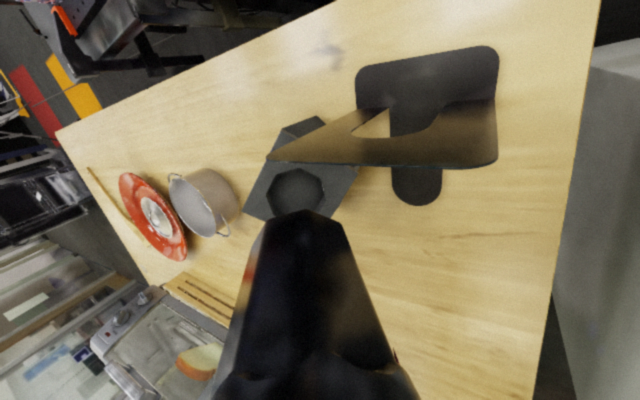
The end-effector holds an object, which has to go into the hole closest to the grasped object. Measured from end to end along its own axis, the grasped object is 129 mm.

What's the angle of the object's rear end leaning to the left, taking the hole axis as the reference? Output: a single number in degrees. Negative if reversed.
0

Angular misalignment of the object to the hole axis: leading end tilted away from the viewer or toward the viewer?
toward

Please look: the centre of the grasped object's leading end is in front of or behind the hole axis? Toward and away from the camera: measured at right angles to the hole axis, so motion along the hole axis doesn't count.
in front

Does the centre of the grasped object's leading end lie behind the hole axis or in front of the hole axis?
in front
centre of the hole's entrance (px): (296, 197)
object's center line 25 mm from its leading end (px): (303, 282)

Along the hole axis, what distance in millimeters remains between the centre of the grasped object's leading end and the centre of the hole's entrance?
Can't tell exactly from this far: about 90 to 116 mm. A closer look would help.
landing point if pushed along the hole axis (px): (297, 188)
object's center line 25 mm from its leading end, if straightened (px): (302, 275)
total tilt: 11°
